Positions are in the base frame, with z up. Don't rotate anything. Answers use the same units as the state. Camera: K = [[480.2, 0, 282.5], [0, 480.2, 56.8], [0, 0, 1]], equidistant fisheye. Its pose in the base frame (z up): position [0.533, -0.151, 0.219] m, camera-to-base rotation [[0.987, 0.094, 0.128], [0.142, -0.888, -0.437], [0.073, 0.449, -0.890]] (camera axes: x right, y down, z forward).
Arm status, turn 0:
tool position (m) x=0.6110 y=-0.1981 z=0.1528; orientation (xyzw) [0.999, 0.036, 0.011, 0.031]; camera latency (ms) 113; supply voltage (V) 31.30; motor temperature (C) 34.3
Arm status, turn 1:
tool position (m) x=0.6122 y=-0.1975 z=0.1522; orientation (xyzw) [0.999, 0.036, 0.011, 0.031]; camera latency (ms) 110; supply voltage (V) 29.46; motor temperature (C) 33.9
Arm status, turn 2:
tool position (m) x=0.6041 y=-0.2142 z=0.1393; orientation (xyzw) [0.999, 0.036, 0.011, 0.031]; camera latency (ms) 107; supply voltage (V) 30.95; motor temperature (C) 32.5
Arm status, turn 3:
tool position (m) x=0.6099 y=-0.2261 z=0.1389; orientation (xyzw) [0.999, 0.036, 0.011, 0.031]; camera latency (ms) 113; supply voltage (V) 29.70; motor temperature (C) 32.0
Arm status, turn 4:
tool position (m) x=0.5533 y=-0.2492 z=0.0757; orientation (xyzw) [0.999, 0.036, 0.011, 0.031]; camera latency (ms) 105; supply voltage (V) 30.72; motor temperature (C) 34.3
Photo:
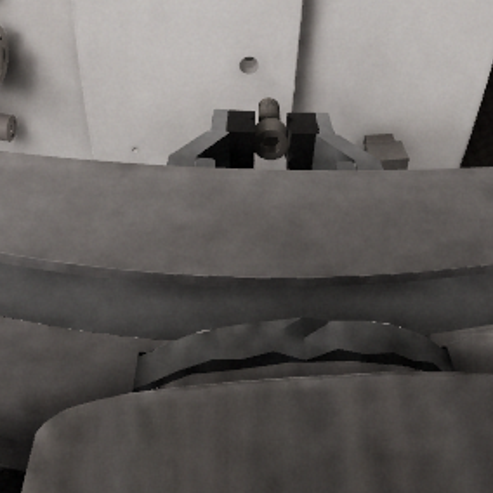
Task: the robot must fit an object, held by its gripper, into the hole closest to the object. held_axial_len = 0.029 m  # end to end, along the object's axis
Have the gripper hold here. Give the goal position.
x=0.5533 y=-0.2492 z=0.0757

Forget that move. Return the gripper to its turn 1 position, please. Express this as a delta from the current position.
x=0.0589 y=0.0517 z=0.0765
